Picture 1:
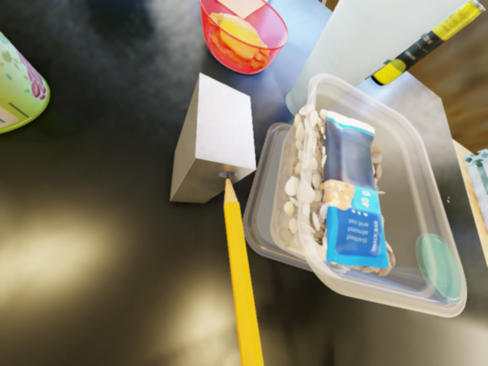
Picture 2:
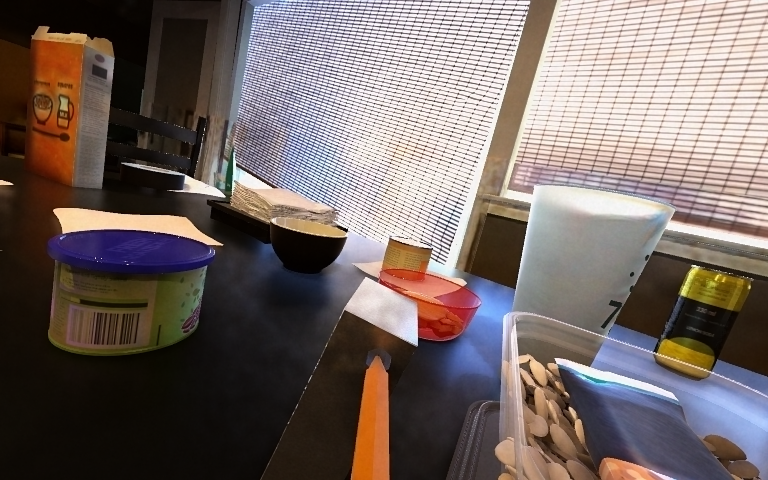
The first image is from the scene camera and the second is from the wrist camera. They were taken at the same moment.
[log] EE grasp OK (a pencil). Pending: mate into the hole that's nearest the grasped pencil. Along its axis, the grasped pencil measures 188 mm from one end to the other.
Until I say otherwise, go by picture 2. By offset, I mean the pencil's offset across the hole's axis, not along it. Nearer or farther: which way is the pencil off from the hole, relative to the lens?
Nearer

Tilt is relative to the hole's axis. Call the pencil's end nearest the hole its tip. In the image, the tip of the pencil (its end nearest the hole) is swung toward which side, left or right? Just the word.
left

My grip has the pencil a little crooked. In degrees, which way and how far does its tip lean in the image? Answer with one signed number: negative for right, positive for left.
5°

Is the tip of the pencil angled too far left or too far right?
Too far left

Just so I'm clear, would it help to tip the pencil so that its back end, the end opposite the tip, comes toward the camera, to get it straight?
No

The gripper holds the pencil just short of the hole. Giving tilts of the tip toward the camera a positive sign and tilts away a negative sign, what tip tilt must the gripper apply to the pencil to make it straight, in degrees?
+4°

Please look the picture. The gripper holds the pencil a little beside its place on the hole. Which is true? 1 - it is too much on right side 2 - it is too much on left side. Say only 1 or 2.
2

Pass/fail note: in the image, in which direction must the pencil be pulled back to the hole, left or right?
Right
